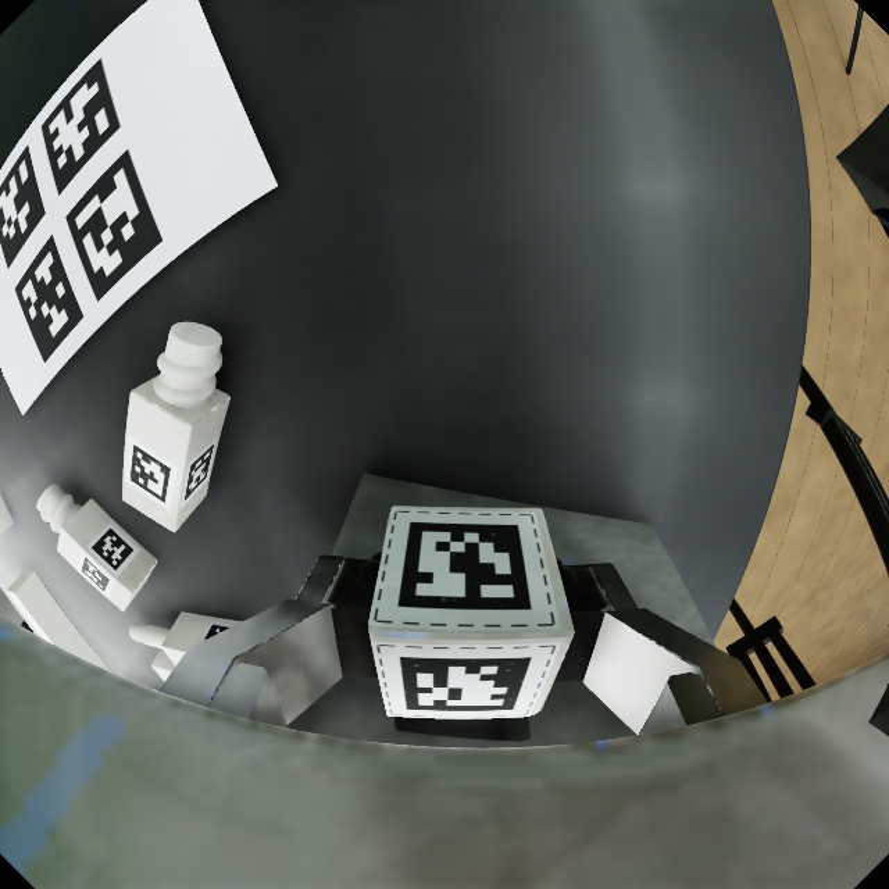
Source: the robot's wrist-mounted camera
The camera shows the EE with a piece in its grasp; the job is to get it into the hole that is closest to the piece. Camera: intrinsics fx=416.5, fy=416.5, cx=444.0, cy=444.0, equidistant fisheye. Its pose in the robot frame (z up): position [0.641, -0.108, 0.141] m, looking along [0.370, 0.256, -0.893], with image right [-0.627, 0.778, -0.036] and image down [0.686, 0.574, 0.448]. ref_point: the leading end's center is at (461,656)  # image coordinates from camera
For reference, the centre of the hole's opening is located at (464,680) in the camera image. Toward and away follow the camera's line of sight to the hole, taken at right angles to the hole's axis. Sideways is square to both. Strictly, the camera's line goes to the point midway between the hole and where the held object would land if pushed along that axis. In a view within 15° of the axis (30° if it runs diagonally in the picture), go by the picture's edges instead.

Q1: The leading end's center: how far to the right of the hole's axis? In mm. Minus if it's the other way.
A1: -2.8

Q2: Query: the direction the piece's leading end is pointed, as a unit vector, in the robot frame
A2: [0.79, 0.61, -0.05]

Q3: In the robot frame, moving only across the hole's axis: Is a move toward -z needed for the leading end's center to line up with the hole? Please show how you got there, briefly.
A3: Move to the right ≈ 2.8 mm, along [-0.43, 0.84, 0.33]
Move further from the camera ≈ 4.5 mm, along [-0.15, 0.30, -0.94]
z: 2.8 × 0.33 + 4.5 × -0.94 = -3.3 mm
Final answer: Yes

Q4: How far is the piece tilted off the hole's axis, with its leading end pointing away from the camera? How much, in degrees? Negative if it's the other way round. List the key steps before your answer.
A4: Leading end at (461,656)
20 mm back along its center line: (467,599)
If it were straight, that would be at (487,596)
The difference has a component of 8.2 px nearer to the camera
At about 3.95 px/mm, that's 8.2 / 3.95 = 2.1 mm
Its back end leans asin(2.1 / 20) = 6° that way, so its leading end points further from the camera
Final answer: 6

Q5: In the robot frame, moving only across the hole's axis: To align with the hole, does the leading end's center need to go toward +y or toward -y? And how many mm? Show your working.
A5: Move to the right ≈ 2.8 mm, along [-0.43, 0.84, 0.33]
Move further from the camera ≈ 4.5 mm, along [-0.15, 0.30, -0.94]
y: 2.8 × 0.84 + 4.5 × 0.3 = 3.7 mm
Final answer: 3.7 mm +y

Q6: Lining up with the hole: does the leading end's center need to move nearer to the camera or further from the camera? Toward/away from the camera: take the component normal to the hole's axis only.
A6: Further

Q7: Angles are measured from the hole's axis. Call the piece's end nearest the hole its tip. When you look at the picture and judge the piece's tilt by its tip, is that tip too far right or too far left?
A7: The tip is too far right.

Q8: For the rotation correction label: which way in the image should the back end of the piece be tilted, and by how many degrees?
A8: Right, 9°

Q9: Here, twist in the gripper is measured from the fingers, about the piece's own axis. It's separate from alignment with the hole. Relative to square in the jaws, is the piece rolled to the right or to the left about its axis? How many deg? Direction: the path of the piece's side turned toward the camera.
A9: 1° right

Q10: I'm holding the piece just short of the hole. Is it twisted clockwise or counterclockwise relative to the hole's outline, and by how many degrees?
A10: Counterclockwise, 2 degrees.

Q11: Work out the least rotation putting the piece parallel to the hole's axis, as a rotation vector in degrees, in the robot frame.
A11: [1, -2, -10]

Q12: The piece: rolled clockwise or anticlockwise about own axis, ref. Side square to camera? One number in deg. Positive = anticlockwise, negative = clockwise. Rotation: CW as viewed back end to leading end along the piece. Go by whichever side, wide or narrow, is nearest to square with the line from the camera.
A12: 5

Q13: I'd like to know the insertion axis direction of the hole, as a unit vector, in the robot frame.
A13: [0.89, 0.46, 0.00]

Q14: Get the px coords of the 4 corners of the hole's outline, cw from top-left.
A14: (407,622), (520,637), (531,741), (393,729)

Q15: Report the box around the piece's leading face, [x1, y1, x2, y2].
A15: [384, 601, 540, 717]

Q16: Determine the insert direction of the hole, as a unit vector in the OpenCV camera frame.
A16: [-0.20, 0.87, 0.45]

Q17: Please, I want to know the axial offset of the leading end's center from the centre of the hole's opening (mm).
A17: 15.2

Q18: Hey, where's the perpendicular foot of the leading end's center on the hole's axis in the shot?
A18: (480,647)

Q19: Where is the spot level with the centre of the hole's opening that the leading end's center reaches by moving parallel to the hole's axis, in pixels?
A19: (447,690)
